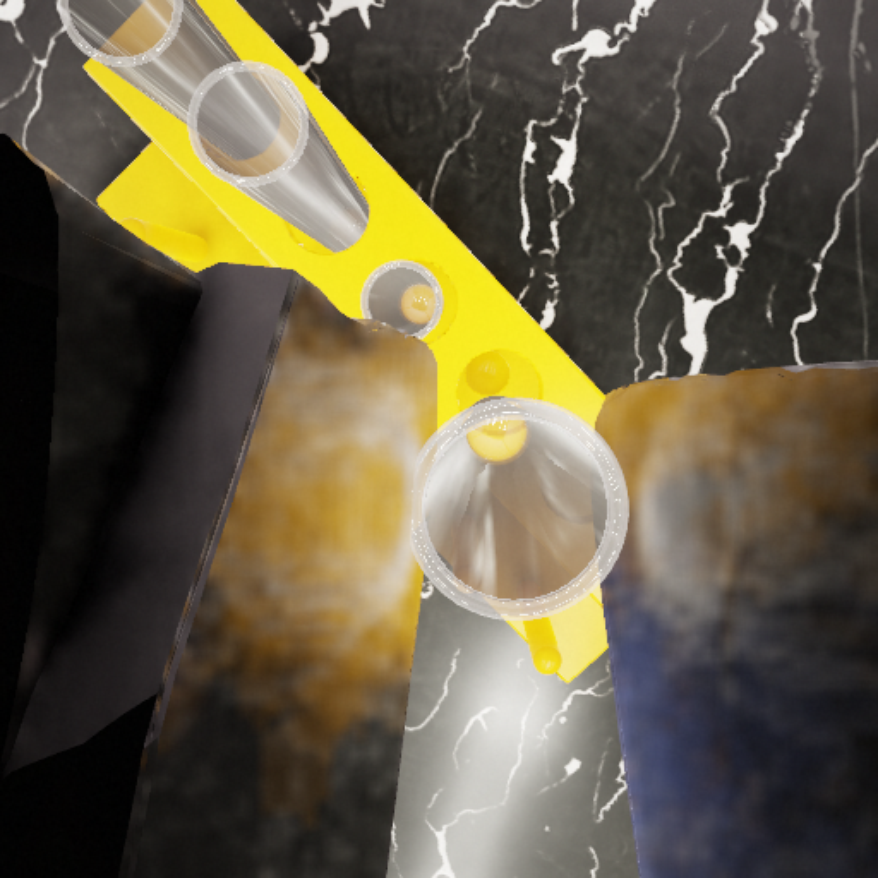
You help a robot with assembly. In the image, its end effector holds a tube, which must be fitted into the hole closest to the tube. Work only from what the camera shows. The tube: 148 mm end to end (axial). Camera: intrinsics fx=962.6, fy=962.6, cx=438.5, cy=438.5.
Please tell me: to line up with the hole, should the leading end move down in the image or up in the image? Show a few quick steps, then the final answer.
Leading end at (496,429), hole at (499,392)
Gap along the axis ≈ 34.5 mm
Pushed straight in, it lands at (489,413)
Its miss has a component of 20.5 px down in the image
Scale that way ≈ 3.86 px/mm
Offset = 20.5 / 3.86 = 5.3 mm
Answer: Up
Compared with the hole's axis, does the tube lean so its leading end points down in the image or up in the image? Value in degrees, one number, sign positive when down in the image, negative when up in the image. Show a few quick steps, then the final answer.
Leading end at (496,429)
50 mm back along its center line: (498,440)
If it were straight, that would be at (510,465)
The difference has a component of 24.6 px up in the image
At about 5.79 px/mm, that's 24.6 / 5.79 = 4.2 mm
Its tail end leans asin(4.2 / 50) = 5° that way, so its leading end points down in the image
Answer: +5
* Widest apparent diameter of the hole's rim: 86 px
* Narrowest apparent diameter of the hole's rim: 84 px
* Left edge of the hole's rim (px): (456,392)
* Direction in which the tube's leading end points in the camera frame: [0.05, -0.05, 1.00]
